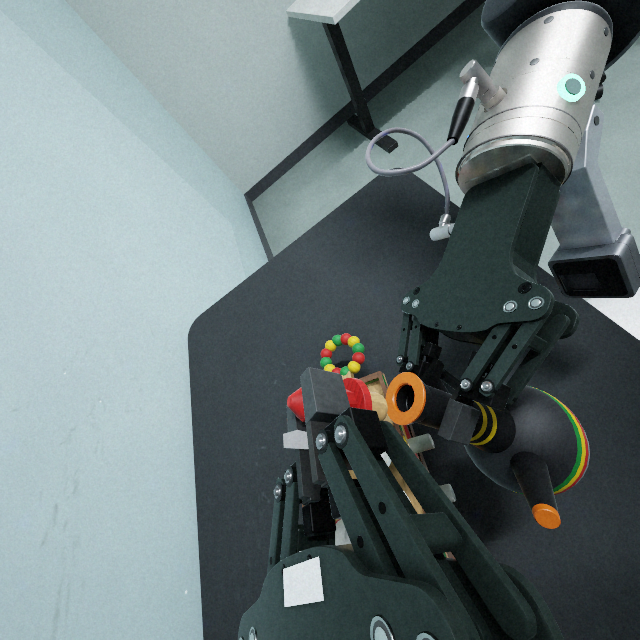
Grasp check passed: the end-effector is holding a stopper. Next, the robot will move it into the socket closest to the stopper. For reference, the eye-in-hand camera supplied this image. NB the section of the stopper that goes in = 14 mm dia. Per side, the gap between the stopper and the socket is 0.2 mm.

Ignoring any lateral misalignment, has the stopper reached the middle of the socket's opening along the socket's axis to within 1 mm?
No
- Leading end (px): (378, 408)
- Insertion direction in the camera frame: [0.86, 0.35, 0.37]
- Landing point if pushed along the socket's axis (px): (411, 418)
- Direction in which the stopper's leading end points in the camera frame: [0.85, 0.21, 0.48]
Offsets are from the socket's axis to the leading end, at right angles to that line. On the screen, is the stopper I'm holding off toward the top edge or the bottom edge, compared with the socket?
bottom
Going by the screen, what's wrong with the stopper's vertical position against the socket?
It's low
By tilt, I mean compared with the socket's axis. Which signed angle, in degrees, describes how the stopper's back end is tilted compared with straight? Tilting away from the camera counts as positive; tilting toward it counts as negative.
-5.4°
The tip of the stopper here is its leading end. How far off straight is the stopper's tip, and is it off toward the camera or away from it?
5.4°, away from the camera
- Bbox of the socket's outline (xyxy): [393, 383, 413, 411]
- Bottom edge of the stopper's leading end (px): (376, 423)
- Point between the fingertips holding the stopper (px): (311, 386)
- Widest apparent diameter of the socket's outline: 29 px
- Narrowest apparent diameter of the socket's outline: 20 px
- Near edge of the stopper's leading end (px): (388, 411)
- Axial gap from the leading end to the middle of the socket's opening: 20.9 mm
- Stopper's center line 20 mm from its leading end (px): (343, 405)
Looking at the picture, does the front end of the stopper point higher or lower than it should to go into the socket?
higher
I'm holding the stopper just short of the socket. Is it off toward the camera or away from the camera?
It's off toward the camera.
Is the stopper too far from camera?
No
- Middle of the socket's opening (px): (403, 397)
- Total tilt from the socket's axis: 10.3 degrees
